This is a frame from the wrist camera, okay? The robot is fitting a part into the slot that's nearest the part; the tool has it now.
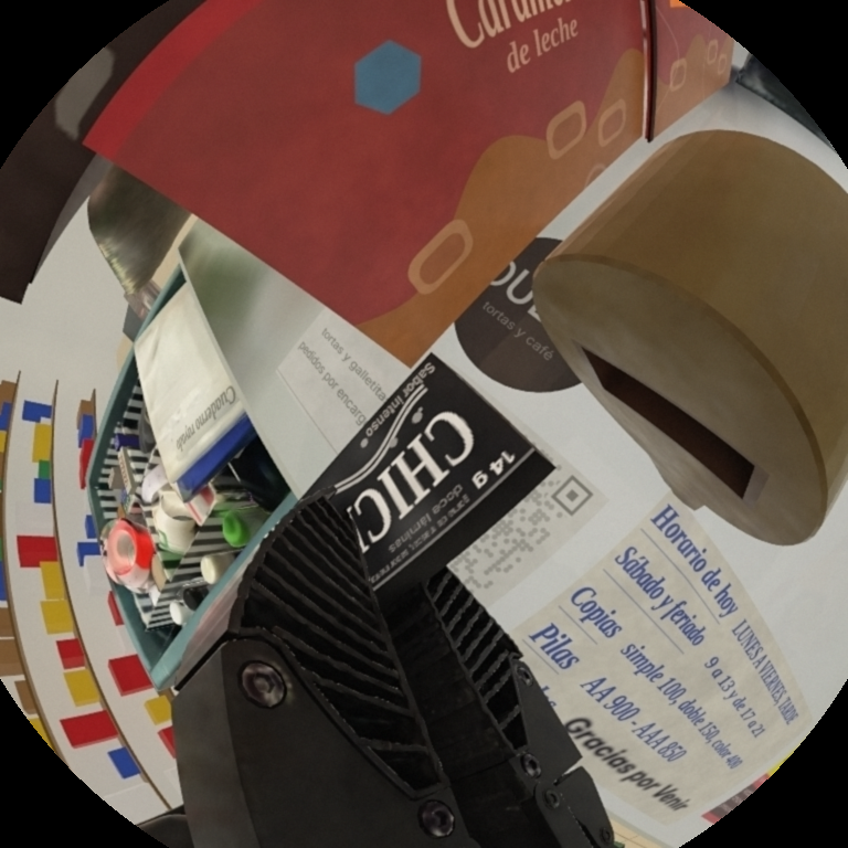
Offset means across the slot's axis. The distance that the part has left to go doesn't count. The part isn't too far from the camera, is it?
Yes, it is.
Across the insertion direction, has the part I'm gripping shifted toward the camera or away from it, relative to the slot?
It has shifted away from the camera.
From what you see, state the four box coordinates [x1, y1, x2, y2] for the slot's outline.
[580, 346, 755, 499]
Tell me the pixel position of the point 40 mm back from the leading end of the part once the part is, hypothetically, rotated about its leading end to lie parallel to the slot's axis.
(362, 532)
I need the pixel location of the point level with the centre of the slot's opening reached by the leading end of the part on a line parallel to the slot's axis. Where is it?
(553, 339)
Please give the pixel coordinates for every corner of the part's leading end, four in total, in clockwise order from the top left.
(435, 347), (463, 374), (537, 447), (556, 467)
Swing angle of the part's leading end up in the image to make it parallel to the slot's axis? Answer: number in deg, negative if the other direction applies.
0
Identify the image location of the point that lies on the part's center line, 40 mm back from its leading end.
(361, 532)
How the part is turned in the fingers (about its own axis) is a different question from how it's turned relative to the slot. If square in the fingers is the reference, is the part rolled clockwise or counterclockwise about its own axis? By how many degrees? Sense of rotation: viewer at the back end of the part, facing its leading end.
clockwise, 13°
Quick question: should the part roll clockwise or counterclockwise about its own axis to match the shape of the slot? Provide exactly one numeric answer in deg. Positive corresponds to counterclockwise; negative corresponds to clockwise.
11
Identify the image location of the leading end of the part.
(492, 402)
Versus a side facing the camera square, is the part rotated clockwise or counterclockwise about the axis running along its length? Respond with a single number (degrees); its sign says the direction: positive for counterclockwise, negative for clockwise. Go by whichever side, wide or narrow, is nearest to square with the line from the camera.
36
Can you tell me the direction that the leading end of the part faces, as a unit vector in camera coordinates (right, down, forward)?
[0.68, -0.71, -0.18]
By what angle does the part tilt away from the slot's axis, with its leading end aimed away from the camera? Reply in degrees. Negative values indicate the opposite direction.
1
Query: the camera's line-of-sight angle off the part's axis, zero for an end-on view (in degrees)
90°
